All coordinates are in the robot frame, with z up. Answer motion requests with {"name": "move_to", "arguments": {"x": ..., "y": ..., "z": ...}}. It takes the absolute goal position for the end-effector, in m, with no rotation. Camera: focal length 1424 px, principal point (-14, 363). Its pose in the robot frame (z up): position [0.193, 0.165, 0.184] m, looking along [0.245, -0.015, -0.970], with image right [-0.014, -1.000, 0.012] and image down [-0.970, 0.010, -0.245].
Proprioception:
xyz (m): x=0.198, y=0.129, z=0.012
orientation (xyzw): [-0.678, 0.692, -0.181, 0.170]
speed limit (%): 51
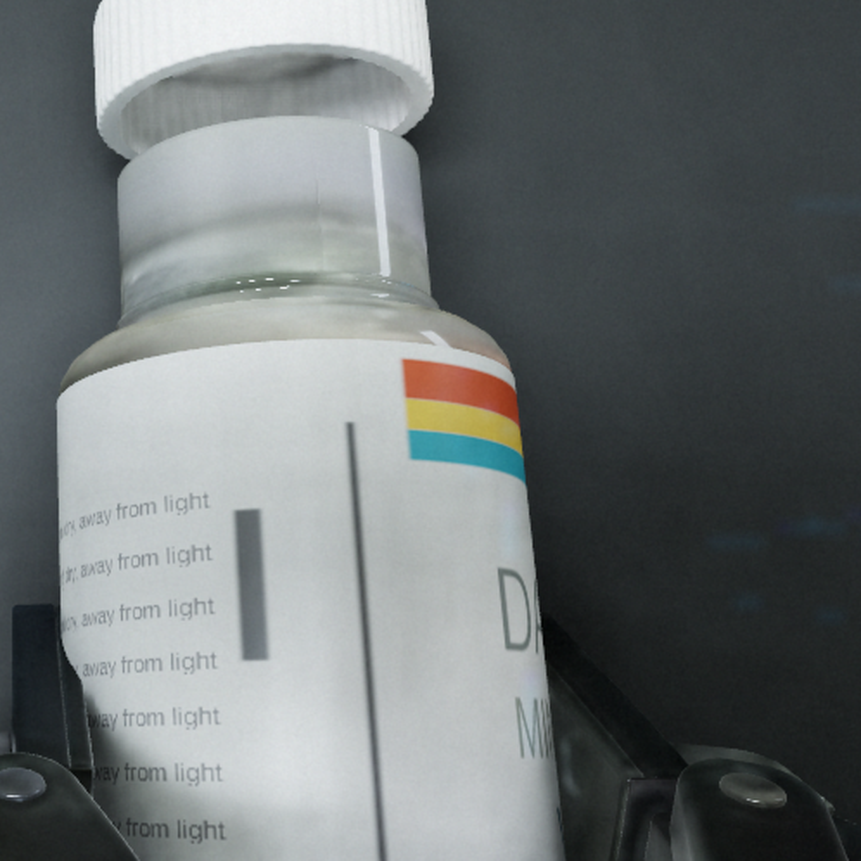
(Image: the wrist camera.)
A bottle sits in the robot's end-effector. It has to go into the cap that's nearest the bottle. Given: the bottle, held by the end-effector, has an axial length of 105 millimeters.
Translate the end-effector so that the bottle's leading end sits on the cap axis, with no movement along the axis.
{"name": "move_to", "arguments": {"x": 0.198, "y": 0.128, "z": 0.010}}
